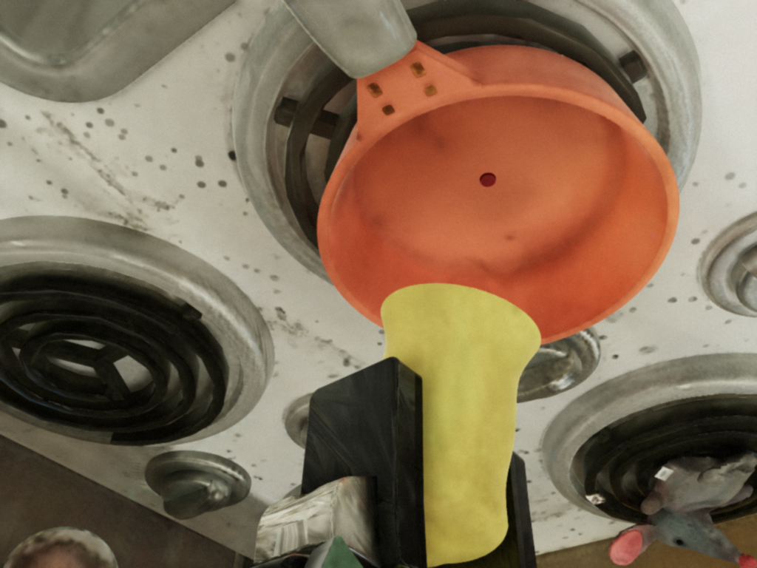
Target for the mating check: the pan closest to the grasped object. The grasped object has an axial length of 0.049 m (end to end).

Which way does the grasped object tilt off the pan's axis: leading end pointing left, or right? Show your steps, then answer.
Leading end at (459, 326)
30 mm back along its center line: (430, 460)
If it were straight, that would be at (466, 451)
The difference has a component of 38.7 px left
At about 5.31 px/mm, that's 38.7 / 5.31 = 7.3 mm
Its tail end leans asin(7.3 / 30) = 14° that way, so its leading end points right
Answer: Right
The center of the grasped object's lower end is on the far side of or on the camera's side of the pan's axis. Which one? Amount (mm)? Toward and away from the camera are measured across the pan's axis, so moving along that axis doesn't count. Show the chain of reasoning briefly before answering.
Leading end at (459, 326), pan at (494, 240)
Gap along the axis ≈ 33.8 mm
Pushed straight in, it lands at (453, 220)
Its miss has a component of 24.3 px towards the camera
Scale that way ≈ 2.95 px/mm
Offset = 24.3 / 2.95 = 8.2 mm
Answer: Camera's side, 8.2 mm
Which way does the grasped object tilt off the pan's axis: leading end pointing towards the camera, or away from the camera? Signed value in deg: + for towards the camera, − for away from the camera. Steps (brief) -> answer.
If it were straight, the grasped object would be seen about 51° from end-on
It's seen about 61° from end-on
Its tail end leans 61 - 51 = 10° away from the camera, so its leading end points towards the camera
Answer: 10
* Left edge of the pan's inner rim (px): (331, 255)
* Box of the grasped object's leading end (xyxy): [381, 281, 541, 365]
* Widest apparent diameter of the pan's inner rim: 339 px
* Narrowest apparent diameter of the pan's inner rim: 244 px
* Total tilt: 17°
